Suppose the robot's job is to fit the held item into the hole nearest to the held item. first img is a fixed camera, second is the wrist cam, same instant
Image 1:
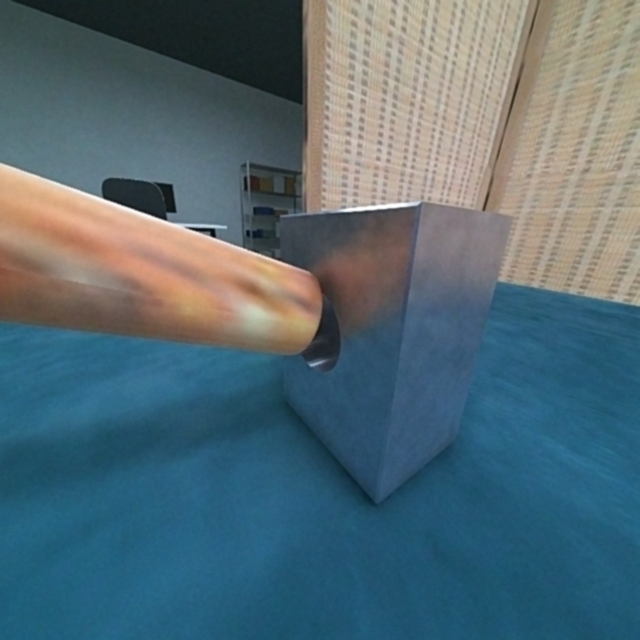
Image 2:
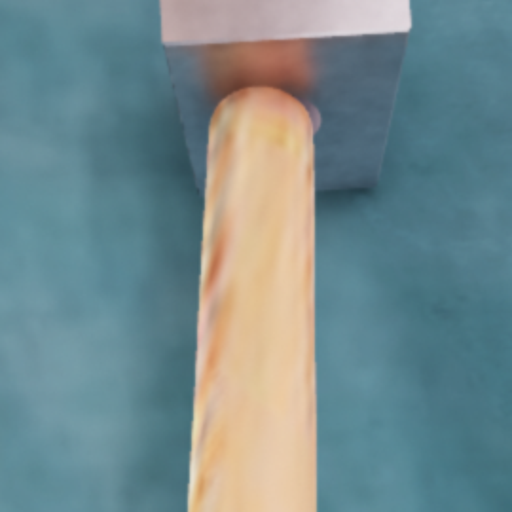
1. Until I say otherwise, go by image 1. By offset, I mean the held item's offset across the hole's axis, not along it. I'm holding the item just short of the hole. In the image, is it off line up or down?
up

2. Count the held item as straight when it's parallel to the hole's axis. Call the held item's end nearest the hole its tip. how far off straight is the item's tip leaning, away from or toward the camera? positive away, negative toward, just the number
+5°

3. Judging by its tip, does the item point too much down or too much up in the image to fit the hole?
down
